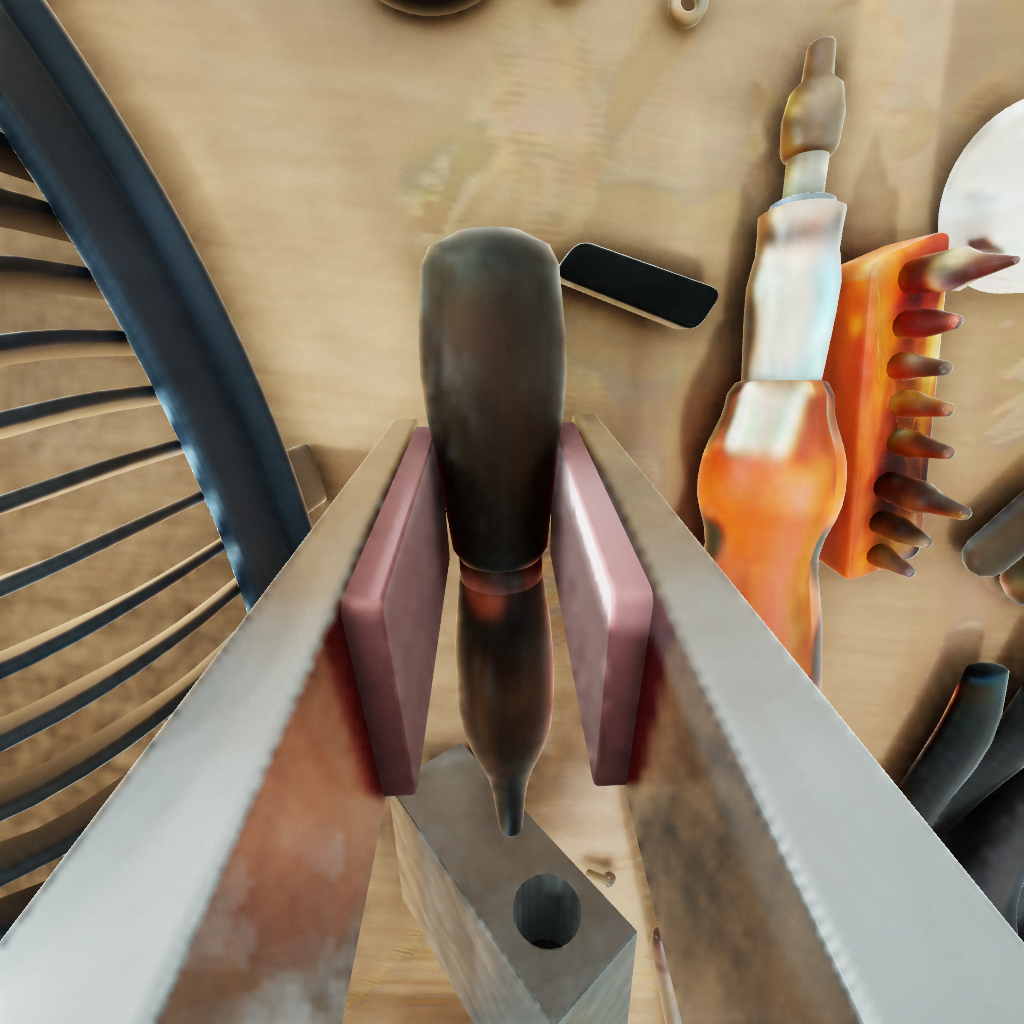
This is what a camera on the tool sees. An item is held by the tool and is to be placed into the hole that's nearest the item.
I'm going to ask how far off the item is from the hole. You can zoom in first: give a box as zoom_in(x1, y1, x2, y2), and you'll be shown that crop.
zoom_in(290, 540, 730, 980)
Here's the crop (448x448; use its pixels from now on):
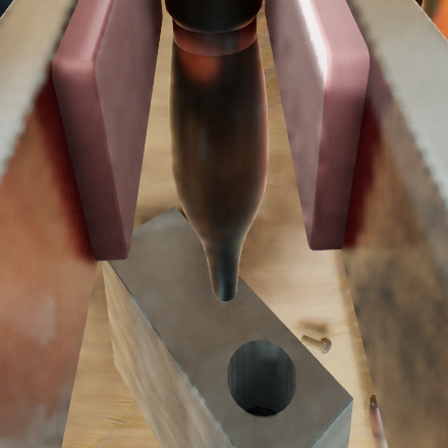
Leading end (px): [224, 294]
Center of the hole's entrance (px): [261, 375]
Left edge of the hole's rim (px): [226, 375]
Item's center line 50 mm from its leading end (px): [217, 75]
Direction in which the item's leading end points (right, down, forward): [0.02, 0.93, 0.36]
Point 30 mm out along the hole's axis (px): [263, 265]
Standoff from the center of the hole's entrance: 19.6 mm
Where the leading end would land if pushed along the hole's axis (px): [226, 362]
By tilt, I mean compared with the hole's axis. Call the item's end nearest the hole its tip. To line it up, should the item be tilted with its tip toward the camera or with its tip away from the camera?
Tilt it 2° with its tip toward the camera.
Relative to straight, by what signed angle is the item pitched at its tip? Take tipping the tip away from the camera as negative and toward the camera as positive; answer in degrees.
-2°
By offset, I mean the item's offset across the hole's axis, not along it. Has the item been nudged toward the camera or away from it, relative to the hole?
Away from it
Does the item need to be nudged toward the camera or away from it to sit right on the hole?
Toward it
